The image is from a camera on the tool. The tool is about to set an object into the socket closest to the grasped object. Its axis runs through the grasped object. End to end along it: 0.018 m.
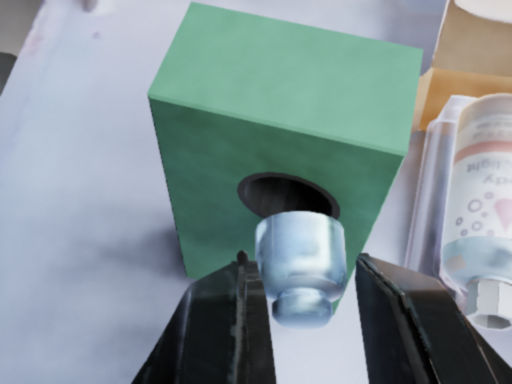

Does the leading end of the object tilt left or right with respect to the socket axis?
left
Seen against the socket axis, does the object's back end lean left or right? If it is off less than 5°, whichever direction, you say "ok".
right
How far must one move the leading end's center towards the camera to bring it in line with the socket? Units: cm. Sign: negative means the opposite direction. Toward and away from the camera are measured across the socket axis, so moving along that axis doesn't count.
-0.4
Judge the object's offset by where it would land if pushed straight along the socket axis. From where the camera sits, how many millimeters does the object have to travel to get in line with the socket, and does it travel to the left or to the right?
4 mm, to the left
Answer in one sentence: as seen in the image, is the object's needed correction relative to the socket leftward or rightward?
Its needed correction is leftward.
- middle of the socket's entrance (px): [287, 202]
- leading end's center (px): [299, 231]
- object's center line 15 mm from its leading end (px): [302, 304]
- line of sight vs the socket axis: 60°
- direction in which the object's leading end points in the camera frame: [0.01, -0.85, 0.53]
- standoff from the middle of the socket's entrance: 0.8 cm
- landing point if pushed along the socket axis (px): [307, 198]
